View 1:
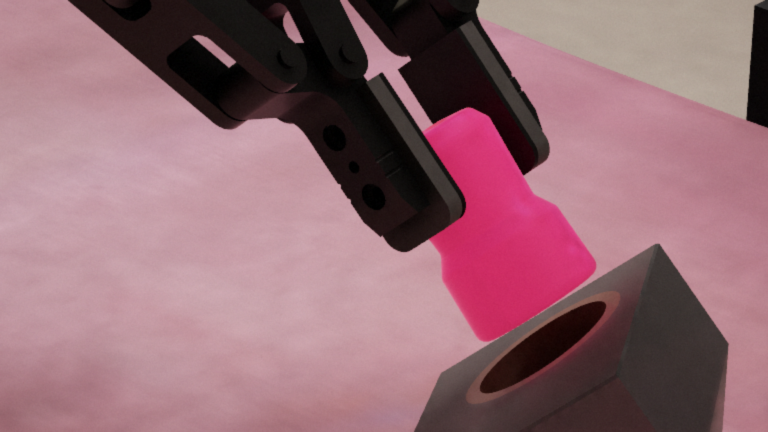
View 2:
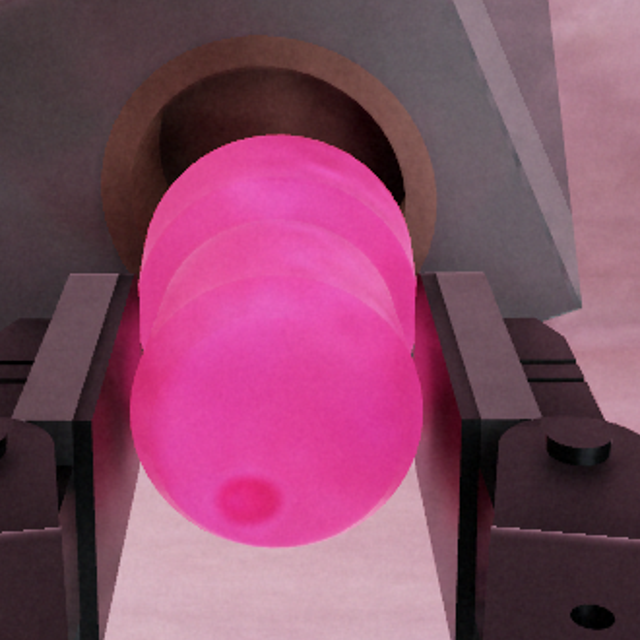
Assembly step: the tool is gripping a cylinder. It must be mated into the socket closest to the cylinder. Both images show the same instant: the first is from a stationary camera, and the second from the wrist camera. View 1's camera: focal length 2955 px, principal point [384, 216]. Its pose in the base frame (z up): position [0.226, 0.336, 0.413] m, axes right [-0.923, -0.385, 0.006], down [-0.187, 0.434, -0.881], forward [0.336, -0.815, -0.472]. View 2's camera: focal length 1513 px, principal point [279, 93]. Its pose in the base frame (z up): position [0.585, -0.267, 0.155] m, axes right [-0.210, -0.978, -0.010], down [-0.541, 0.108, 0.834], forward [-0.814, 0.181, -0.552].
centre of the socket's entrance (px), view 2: [266, 198]
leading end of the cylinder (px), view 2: [278, 257]
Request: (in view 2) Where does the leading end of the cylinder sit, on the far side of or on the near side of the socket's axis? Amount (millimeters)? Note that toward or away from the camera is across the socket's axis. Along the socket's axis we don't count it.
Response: far side, 3 mm
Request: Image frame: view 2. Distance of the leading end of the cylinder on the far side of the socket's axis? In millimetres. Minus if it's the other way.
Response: 3
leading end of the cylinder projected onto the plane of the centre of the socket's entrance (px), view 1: [561, 335]
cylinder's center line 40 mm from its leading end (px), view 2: [276, 398]
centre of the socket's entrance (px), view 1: [542, 346]
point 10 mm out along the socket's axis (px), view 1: [518, 312]
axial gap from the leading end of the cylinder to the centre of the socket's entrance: 8 mm
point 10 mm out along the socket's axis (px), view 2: [254, 229]
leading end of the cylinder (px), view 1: [541, 307]
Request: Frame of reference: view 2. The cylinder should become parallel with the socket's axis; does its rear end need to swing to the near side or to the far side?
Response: far side
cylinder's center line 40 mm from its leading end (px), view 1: [447, 163]
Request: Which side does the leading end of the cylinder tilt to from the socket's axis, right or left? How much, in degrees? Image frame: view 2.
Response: left, 6 degrees
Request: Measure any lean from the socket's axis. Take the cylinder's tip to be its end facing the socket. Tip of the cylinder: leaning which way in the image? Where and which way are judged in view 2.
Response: Left
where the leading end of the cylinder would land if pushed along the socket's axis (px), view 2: [286, 231]
